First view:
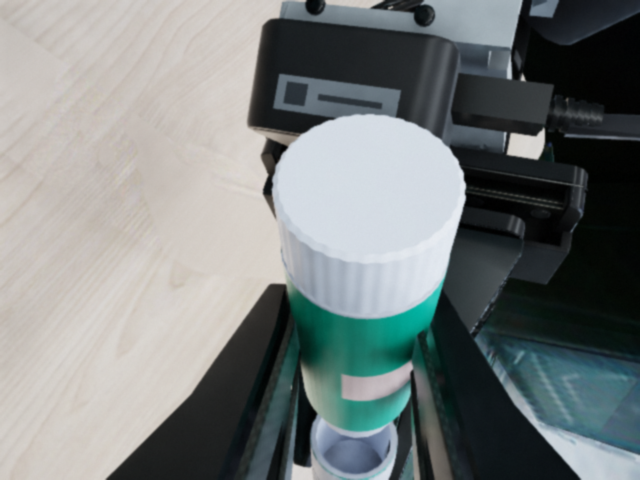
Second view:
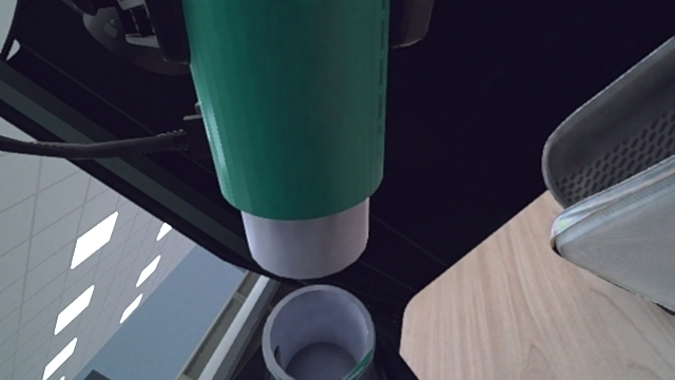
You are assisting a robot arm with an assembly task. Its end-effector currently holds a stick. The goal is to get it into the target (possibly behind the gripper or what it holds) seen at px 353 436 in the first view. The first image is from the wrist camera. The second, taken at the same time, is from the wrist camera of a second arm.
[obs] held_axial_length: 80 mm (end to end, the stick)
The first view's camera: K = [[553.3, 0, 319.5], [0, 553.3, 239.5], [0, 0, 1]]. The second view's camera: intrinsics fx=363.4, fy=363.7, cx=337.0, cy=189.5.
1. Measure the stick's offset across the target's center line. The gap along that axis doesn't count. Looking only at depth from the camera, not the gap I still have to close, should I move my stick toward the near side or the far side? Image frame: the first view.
Toward the far side.

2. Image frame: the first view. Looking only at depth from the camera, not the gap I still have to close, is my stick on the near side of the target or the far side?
It's on the near side.

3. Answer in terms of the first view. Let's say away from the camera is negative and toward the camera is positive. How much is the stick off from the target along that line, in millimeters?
+2.8 mm

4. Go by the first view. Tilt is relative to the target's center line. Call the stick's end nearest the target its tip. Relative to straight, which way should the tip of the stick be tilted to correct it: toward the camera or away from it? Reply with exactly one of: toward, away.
toward
